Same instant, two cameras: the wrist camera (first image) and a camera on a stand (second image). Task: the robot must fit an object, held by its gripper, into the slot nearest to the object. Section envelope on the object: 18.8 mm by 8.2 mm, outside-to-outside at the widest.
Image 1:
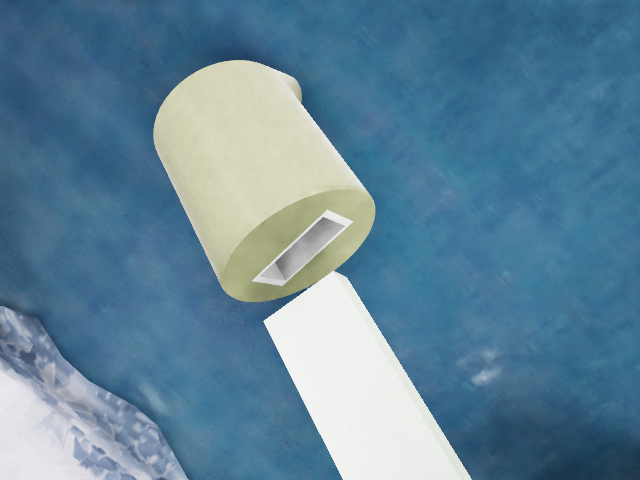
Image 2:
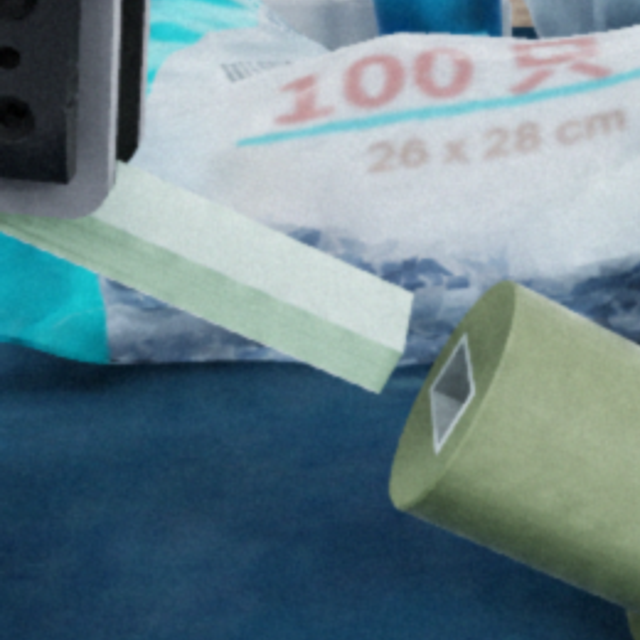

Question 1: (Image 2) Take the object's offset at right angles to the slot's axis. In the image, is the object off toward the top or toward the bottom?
Top
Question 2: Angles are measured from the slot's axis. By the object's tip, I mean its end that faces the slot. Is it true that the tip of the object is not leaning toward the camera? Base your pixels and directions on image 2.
No
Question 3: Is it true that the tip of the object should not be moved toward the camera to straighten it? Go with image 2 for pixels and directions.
Yes
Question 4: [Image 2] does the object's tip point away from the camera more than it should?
no
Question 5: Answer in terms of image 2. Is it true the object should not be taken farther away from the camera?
Yes
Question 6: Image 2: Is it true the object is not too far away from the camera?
No
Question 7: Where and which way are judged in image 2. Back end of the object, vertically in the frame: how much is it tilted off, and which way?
1.9°, down
